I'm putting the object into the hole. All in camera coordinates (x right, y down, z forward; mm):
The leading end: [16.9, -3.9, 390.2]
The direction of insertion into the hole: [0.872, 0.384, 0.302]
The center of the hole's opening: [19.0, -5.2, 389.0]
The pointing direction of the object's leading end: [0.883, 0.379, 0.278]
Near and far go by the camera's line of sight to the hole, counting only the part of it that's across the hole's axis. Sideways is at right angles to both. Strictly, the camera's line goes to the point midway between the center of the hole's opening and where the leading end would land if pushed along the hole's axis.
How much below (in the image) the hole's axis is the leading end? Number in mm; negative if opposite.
2.1

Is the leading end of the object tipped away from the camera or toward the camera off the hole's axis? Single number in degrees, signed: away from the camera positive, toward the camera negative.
-1

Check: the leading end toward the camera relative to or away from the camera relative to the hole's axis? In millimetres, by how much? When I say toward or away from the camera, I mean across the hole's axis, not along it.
1.5 mm away

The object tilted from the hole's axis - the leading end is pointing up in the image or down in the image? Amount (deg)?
1° up
